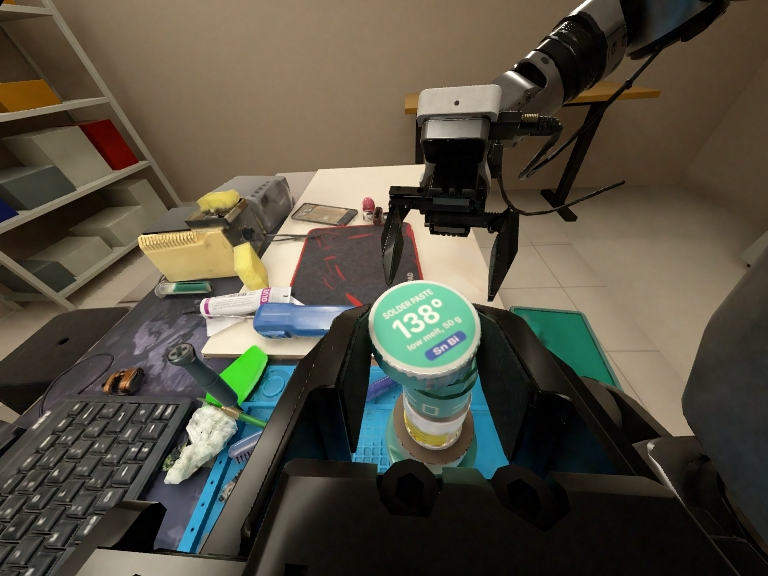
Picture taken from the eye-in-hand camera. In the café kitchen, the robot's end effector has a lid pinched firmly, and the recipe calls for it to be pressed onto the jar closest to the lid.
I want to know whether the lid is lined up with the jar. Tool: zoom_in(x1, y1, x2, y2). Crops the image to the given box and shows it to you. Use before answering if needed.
zoom_in(310, 260, 540, 490)
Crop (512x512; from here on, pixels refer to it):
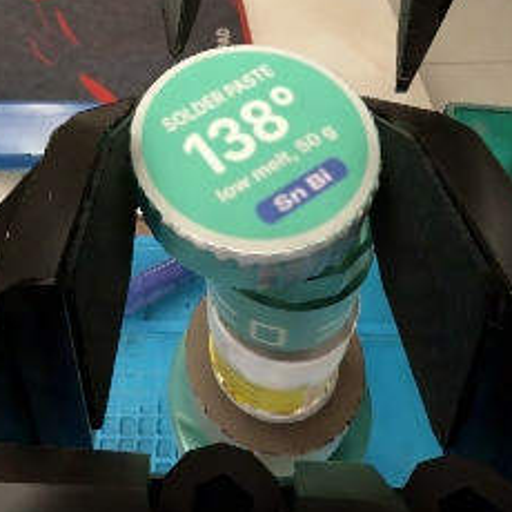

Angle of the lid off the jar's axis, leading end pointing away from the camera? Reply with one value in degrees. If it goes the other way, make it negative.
5

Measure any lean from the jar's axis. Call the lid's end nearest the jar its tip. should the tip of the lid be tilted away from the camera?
no

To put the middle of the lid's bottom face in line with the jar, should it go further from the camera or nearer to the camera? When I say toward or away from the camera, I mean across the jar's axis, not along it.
Further

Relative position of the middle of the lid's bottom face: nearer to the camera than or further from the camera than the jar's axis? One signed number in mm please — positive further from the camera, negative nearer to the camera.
-7

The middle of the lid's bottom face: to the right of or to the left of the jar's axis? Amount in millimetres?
8 mm left

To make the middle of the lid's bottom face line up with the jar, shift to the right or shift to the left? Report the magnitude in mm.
8 mm right
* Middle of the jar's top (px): (290, 200)
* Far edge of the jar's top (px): (295, 135)
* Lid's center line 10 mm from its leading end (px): (251, 141)
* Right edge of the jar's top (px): (379, 214)
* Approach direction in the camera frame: [0.07, 0.72, 0.69]
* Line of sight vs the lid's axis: 31°
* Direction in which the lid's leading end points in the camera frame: [0.07, 0.66, 0.74]
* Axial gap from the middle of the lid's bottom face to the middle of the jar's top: 16 mm
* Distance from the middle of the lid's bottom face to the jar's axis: 10 mm
